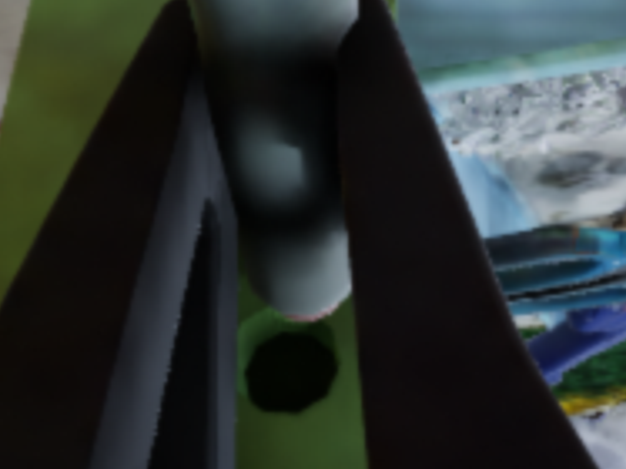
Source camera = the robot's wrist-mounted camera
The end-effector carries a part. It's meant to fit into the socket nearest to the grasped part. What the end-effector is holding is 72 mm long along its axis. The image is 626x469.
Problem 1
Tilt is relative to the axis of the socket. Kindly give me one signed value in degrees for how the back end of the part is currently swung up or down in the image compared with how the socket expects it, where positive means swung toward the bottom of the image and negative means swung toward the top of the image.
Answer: -14°
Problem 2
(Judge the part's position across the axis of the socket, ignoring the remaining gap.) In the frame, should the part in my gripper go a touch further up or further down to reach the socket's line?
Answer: down
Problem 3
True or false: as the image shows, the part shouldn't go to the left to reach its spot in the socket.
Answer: False
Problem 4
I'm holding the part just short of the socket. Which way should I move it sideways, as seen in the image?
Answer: Left.
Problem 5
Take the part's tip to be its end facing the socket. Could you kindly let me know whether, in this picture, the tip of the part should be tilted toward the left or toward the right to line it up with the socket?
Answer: The tip should be tilted toward the left.
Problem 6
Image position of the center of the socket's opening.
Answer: [284, 359]
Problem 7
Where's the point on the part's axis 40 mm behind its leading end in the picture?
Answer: [270, 58]
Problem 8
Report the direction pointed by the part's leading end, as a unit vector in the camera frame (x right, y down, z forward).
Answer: [0.07, 0.61, 0.79]
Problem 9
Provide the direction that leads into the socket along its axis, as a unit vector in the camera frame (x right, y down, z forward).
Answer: [0.04, 0.40, 0.92]
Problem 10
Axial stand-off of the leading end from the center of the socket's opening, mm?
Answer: Can't tell exactly when looking along the axis: probably 0 to 5 mm. A side view would settle it.
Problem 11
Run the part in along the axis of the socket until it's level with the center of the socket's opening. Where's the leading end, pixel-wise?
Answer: [307, 299]
